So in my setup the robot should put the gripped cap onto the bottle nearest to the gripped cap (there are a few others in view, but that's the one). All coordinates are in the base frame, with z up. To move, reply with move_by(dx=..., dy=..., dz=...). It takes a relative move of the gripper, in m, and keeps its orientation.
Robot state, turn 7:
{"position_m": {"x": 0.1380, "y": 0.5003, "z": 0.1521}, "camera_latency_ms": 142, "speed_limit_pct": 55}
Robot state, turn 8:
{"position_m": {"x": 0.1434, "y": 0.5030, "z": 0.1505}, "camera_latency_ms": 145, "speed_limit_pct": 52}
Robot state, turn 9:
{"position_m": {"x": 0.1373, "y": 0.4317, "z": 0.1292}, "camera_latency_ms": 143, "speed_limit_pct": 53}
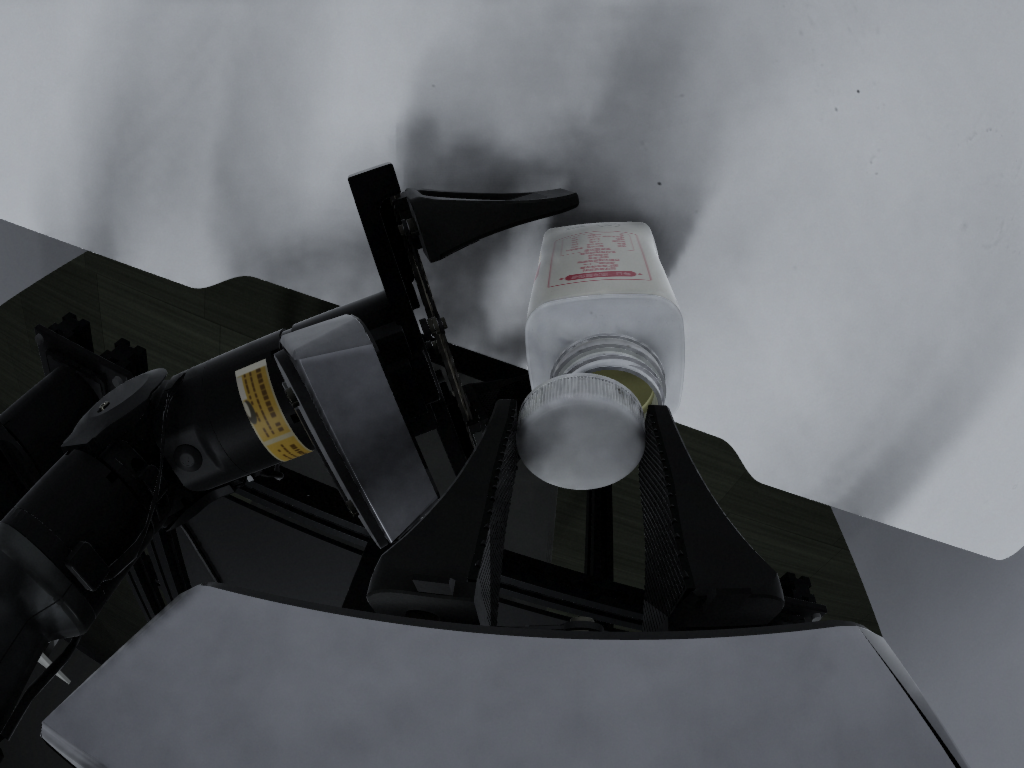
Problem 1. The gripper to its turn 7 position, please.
move_by(dx=0.0007, dy=0.0686, dz=0.0229)
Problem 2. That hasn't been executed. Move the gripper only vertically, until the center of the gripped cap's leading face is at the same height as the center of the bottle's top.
move_by(dx=0.0000, dy=0.0000, dz=-0.0055)
